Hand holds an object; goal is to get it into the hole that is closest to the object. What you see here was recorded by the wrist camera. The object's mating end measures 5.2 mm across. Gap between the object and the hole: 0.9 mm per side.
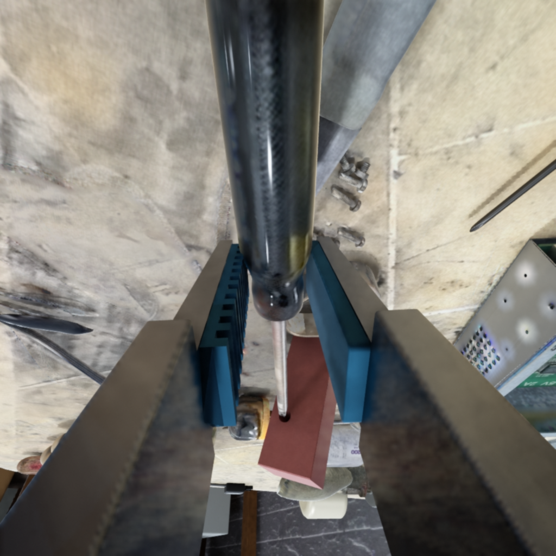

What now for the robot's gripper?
Tilt the object's tail end 17 deg to the left, pivoting on its leading end. Then push it straight in.
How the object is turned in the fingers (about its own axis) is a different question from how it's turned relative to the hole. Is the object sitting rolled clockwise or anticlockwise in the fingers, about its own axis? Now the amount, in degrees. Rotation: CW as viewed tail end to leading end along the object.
18 deg clockwise
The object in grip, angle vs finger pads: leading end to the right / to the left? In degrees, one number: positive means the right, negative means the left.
1
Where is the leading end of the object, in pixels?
(283, 415)
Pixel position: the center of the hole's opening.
(284, 415)
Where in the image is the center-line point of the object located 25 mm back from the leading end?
(282, 396)
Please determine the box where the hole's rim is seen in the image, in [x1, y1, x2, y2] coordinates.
[278, 409, 290, 422]
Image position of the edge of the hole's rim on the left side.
(278, 416)
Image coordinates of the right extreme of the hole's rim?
(290, 415)
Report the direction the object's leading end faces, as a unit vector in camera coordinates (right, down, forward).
[0.03, 0.69, 0.72]
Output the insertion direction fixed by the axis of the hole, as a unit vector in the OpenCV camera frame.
[0.32, 0.65, 0.69]
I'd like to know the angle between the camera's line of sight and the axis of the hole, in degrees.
25
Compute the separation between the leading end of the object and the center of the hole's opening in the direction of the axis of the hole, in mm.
2.3
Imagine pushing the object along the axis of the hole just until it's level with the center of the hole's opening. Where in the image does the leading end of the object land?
(284, 416)
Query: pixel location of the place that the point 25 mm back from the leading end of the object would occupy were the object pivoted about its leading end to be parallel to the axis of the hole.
(267, 398)
